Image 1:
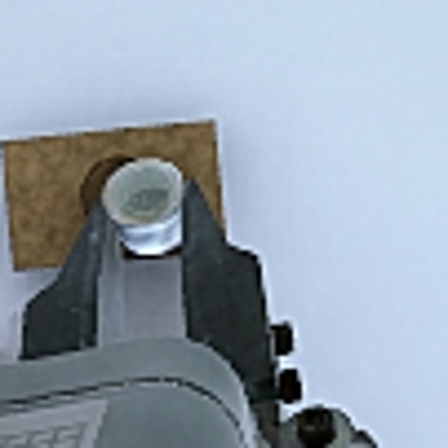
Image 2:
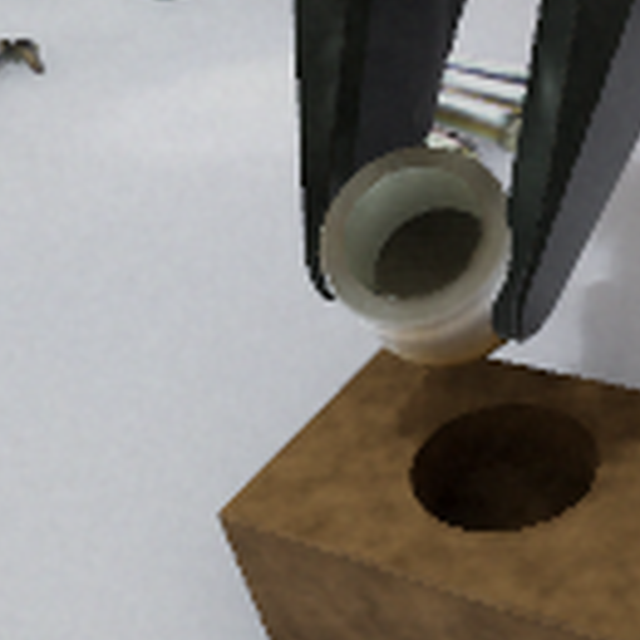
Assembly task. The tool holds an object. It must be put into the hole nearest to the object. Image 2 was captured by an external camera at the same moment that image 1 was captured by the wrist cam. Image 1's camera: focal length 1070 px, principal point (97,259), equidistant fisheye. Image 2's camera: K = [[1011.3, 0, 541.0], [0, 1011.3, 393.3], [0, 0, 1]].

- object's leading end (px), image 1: (156,225)
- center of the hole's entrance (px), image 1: (120,195)
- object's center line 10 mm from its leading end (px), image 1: (144,196)
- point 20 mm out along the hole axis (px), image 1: (113,190)
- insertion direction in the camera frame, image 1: [0.08, -0.01, 1.00]
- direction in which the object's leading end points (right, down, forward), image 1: [0.25, 0.52, 0.82]
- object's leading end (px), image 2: (456,294)
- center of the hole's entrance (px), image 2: (504,463)
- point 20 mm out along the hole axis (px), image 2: (470,255)
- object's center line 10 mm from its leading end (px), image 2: (418,241)
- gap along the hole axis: 11 mm
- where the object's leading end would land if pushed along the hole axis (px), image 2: (474,397)
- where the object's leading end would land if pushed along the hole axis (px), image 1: (157,227)
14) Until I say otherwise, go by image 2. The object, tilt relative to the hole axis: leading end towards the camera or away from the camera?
away
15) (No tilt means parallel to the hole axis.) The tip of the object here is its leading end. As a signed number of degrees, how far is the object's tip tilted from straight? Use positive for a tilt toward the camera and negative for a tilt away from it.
-32°
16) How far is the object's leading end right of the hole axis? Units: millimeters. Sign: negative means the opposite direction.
-2
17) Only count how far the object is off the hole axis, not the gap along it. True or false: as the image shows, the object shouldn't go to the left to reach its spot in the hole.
True
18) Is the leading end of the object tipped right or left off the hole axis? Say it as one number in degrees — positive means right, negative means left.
12
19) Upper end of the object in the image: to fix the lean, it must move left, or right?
right
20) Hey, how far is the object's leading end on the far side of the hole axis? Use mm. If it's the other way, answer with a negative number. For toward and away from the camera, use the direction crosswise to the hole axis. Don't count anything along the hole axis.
10
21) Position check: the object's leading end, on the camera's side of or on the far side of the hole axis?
far side
